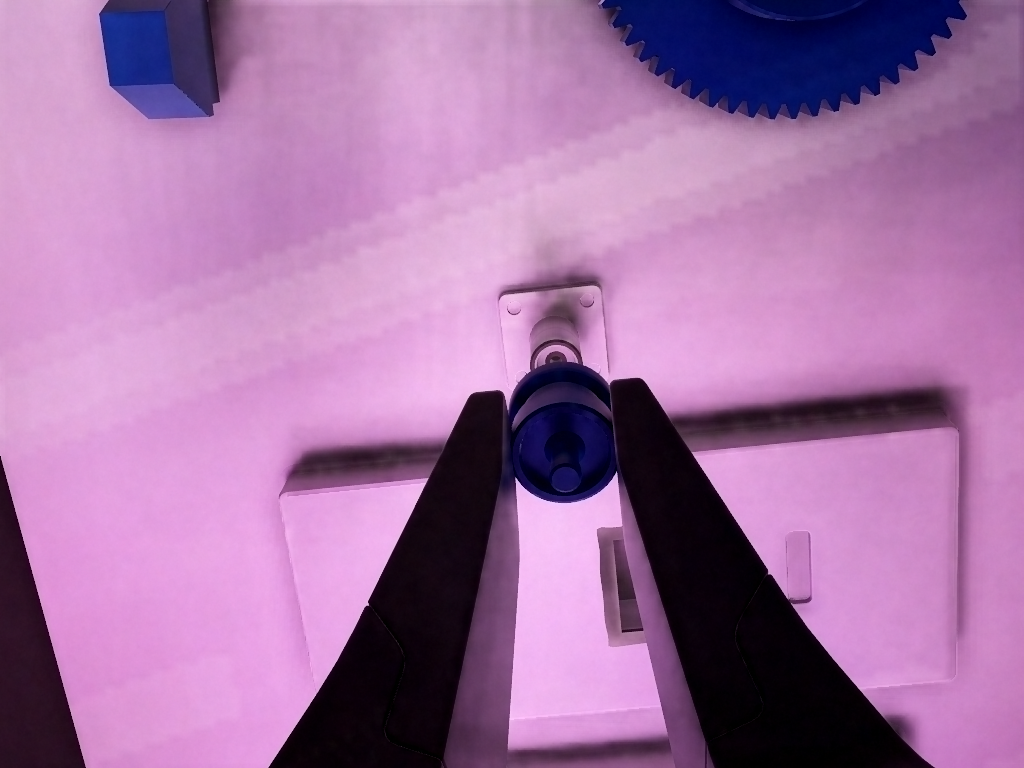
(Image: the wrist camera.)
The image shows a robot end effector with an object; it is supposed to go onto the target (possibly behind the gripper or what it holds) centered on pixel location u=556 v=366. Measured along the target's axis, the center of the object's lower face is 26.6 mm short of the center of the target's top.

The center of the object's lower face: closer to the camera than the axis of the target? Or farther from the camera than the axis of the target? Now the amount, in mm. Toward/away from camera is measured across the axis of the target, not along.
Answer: 2.1 mm closer
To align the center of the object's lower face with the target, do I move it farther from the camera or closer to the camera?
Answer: Farther
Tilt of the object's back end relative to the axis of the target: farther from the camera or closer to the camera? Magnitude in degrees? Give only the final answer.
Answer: 1 degree farther
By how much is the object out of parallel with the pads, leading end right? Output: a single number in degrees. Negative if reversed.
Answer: -1
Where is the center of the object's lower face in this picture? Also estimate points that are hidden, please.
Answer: (562, 410)
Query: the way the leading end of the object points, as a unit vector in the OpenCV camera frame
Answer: [0.02, -0.34, 0.94]
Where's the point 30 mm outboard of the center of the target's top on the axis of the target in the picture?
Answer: (562, 434)
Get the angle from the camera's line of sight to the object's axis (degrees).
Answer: 21
